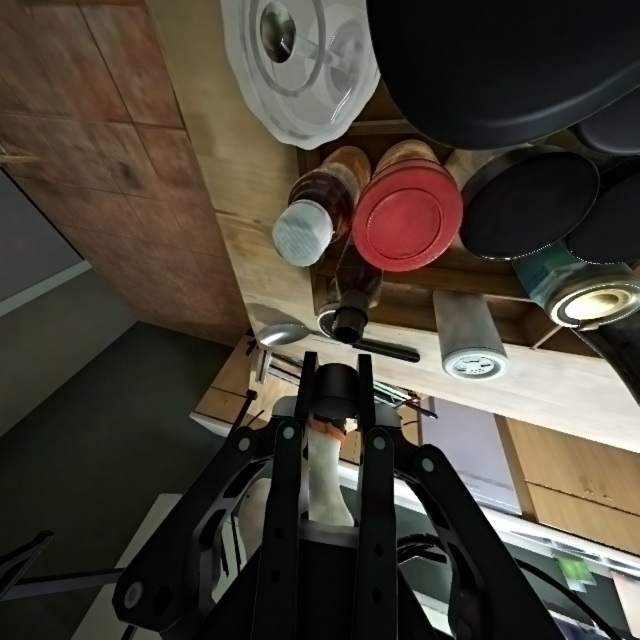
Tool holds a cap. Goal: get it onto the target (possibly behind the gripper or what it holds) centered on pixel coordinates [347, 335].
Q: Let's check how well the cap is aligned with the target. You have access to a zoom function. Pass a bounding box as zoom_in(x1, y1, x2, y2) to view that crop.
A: zoom_in(280, 300, 410, 430)
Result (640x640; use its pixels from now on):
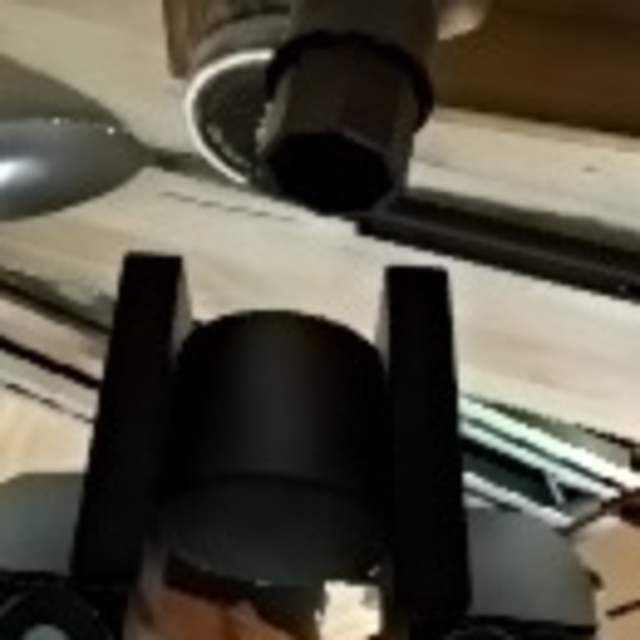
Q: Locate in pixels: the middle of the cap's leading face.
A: [280, 372]
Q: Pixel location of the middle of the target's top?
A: [330, 173]
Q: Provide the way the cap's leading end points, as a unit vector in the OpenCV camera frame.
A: [0.11, -0.68, 0.72]
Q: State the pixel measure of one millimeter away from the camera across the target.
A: 4.3
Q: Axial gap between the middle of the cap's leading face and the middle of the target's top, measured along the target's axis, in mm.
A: 32.2 mm
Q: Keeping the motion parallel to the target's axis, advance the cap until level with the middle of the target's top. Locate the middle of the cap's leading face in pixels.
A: [329, 171]
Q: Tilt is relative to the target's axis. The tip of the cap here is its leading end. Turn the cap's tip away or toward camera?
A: toward
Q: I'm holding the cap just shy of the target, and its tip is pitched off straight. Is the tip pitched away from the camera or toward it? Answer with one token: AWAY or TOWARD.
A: AWAY
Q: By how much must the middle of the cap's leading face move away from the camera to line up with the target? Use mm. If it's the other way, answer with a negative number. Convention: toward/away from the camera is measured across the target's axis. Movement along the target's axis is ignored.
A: 0.4
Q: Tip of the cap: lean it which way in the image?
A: Right
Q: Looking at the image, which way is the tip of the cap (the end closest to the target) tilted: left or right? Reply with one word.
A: left
